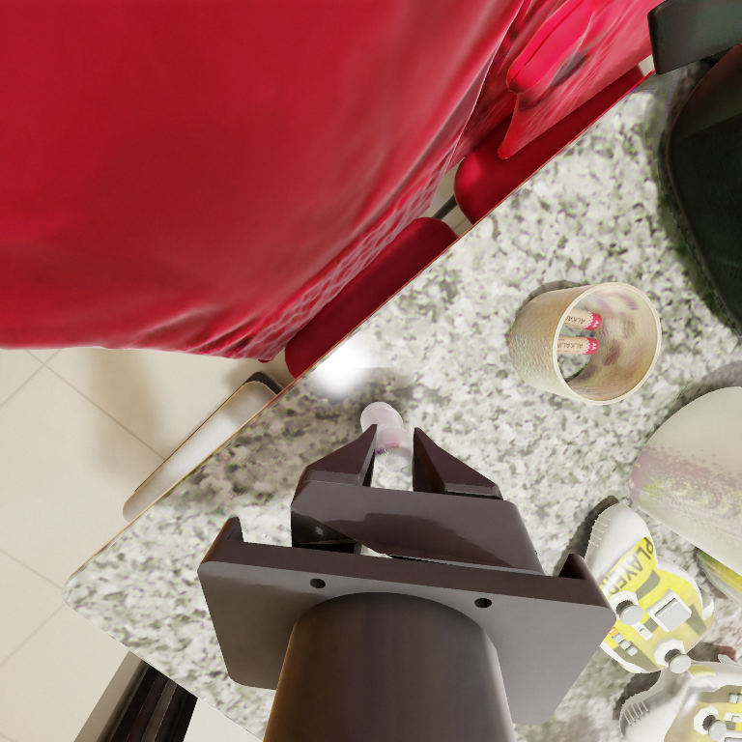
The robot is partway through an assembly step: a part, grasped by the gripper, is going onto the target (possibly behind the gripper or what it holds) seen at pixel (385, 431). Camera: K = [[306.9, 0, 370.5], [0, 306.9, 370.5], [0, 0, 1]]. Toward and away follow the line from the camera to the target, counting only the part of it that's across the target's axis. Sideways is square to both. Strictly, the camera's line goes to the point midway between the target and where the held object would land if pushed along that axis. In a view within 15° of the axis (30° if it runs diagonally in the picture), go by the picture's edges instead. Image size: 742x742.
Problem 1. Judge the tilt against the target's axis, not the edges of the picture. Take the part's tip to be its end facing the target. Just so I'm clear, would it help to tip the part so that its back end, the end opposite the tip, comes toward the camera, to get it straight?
Yes
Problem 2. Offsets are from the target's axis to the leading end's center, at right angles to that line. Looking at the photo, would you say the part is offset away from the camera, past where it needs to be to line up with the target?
No
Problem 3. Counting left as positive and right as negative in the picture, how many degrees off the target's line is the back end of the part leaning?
25°
